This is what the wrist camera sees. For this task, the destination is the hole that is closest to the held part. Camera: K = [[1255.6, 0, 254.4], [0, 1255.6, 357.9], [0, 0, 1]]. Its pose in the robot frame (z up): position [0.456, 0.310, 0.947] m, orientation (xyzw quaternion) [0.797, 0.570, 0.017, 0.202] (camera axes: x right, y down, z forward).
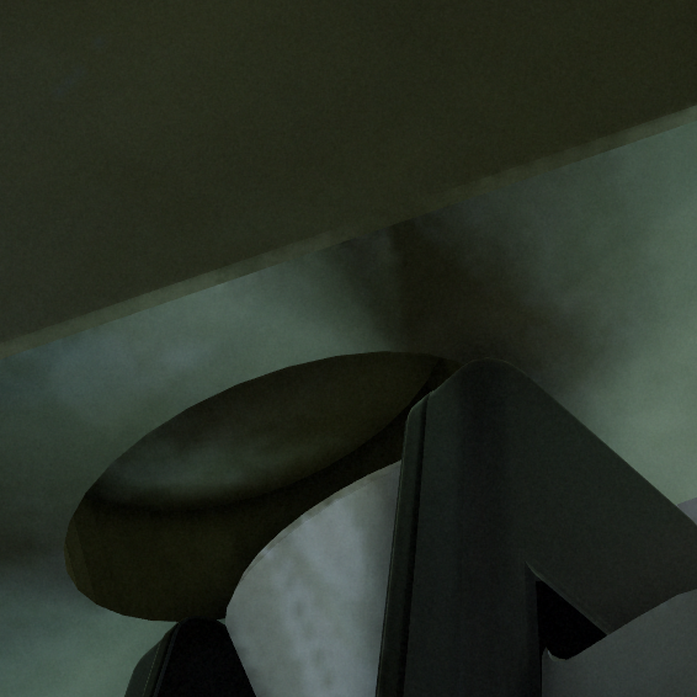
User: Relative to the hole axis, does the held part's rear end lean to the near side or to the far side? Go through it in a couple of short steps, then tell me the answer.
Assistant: If it were straight, the held part would be seen about 65° from end-on
It's seen about 69° from end-on
Its rear end leans 69 - 65 = 4° to the far side, so its leading end points to the near side
Answer: far side

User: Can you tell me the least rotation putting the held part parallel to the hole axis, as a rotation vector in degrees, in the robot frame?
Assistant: [3, -4, -2]

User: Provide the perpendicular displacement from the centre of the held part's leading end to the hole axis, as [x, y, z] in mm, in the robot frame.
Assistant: [-3.7, -4.1, 4.7]

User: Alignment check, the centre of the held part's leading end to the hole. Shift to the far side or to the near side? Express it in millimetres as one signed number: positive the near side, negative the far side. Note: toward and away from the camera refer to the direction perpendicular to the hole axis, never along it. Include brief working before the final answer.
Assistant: Leading end at (389, 541), hole at (291, 502)
Gap along the axis ≈ 3.2 mm
Pushed straight in, it lands at (372, 504)
Its miss has a component of 33.1 px to the far side
Scale that way ≈ 6.58 px/mm
Offset = 33.1 / 6.58 = 5.0 mm
Answer: +5.0

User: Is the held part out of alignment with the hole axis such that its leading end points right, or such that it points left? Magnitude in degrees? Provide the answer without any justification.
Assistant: left, 4 deg

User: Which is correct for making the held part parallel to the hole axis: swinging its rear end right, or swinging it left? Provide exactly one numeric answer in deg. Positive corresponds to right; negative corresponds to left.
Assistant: -4

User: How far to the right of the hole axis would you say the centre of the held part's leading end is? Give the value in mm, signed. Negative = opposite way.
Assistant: +5.3

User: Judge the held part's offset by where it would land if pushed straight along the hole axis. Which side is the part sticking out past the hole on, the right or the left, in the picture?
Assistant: right

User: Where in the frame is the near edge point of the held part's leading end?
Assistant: (365, 468)

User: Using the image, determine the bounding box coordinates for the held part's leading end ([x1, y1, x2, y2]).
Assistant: [221, 430, 550, 638]

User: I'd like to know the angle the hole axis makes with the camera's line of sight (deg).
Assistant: 62 deg

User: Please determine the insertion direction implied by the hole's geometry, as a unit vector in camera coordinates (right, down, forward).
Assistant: [-0.31, -0.76, 0.57]

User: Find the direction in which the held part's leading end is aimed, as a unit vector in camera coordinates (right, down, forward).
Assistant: [-0.39, -0.76, 0.52]

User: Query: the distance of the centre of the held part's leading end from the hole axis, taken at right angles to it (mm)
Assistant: 7.3 mm
